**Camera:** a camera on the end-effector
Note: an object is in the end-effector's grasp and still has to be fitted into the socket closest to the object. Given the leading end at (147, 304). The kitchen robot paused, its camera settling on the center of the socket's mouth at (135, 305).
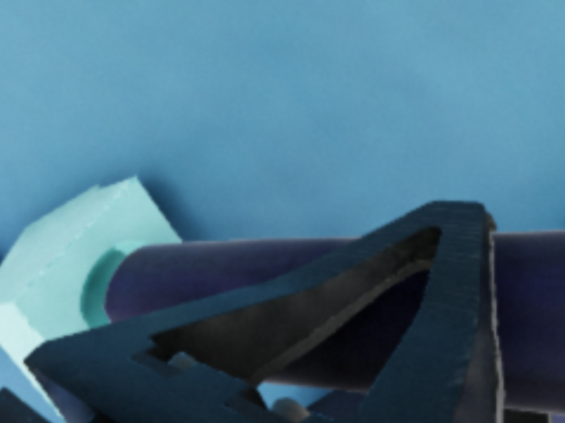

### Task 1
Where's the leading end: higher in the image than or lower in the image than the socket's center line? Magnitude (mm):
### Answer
0.0 mm
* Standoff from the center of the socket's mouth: 5.8 mm
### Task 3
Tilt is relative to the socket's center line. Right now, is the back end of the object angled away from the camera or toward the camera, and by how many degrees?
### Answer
Away from the camera, 5 degrees
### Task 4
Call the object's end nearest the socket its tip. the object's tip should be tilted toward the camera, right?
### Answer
no
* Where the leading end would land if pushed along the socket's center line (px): (135, 305)
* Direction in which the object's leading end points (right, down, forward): [-0.75, 0.16, 0.64]
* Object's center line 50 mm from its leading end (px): (292, 309)
